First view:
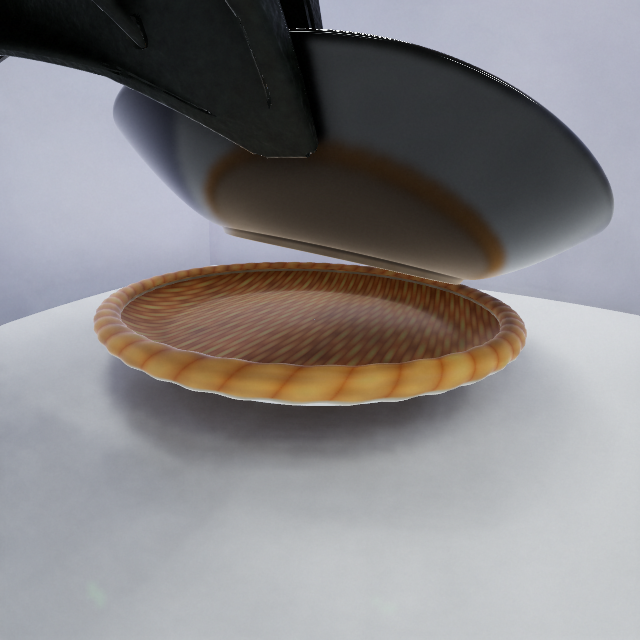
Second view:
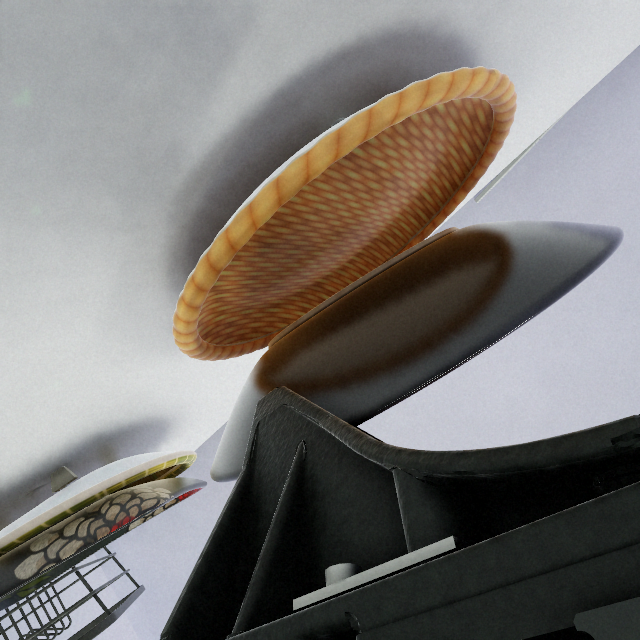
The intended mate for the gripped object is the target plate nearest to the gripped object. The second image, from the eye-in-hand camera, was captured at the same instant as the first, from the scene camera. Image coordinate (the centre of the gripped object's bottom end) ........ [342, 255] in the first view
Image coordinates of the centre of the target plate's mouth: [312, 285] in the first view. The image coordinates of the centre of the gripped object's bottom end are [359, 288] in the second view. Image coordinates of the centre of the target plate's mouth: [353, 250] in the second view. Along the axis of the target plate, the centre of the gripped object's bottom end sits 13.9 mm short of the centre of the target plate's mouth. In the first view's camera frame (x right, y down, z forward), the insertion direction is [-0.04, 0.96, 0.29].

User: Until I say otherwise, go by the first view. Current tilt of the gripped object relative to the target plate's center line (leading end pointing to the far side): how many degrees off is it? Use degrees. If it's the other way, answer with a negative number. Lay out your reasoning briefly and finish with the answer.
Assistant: If it were straight, the gripped object would be seen about 85° from end-on
It's seen about 88° from end-on
Its rear end leans 88 - 85 = 3° to the far side, so its leading end points to the near side
So: -3
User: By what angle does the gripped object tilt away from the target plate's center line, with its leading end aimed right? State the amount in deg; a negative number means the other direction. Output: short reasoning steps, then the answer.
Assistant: Leading end at [342, 255]
30 mm back along its center line: [356, 189]
If it were straight, that would be at [346, 187]
The difference has a component of 11.1 px right
At about 2.3 px/mm, that's 11.1 / 2.3 = 4.8 mm
Its rear end leans asin(4.8 / 30) = 9° that way, so its leading end points left
So: -9
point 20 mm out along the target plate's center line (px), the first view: [314, 240]
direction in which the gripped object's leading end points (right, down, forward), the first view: [-0.20, 0.95, 0.23]
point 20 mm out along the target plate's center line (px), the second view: [379, 283]
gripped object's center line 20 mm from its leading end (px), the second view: [381, 323]
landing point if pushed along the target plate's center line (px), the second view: [342, 265]
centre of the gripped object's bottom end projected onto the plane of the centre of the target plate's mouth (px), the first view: [341, 286]
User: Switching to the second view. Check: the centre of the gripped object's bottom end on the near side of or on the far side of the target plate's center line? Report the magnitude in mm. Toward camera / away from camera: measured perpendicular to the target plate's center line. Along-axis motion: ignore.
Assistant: 9.3 mm to the far side
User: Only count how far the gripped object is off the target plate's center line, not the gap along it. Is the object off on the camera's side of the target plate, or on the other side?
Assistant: the other side
